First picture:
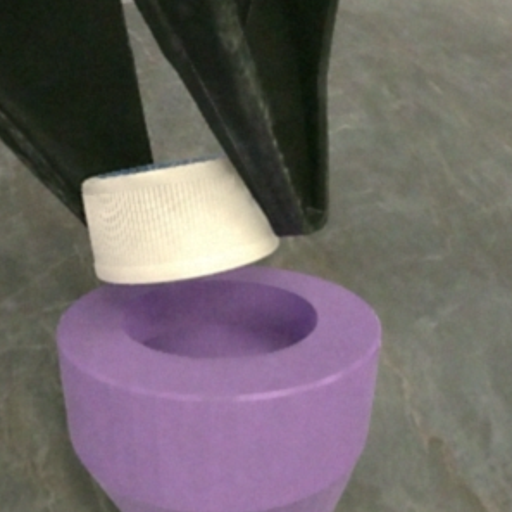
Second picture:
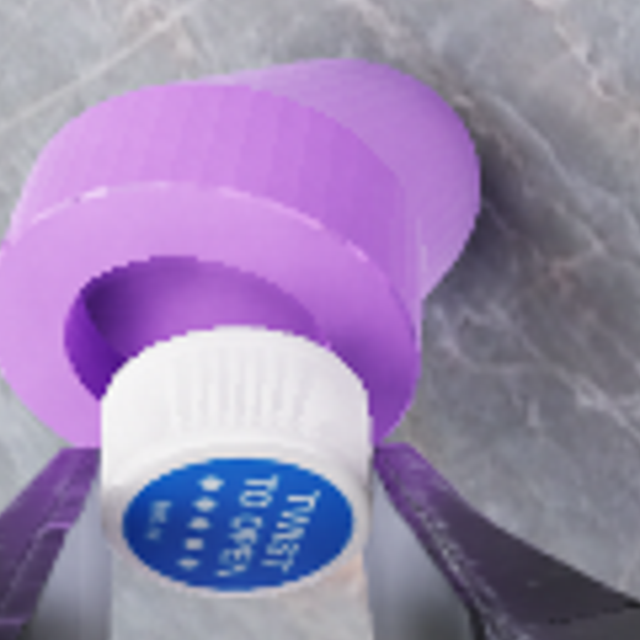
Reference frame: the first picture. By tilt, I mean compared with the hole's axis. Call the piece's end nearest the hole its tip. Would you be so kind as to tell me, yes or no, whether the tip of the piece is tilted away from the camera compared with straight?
No
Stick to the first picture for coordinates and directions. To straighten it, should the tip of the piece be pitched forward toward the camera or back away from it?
The tip should be pitched back away from the camera.
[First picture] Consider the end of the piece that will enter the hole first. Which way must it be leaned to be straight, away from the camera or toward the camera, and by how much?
Away from the camera, 5°
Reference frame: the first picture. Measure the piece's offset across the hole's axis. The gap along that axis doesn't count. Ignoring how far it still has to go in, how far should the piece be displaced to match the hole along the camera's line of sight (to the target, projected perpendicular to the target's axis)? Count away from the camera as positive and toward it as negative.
-3.2 mm
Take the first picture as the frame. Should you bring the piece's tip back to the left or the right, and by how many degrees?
The left, 8°
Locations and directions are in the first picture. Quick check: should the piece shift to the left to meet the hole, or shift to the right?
It should shift to the right.
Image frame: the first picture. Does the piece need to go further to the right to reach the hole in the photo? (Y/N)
Y
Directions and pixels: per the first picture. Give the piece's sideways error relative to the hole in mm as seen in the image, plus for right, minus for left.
-5.0 mm
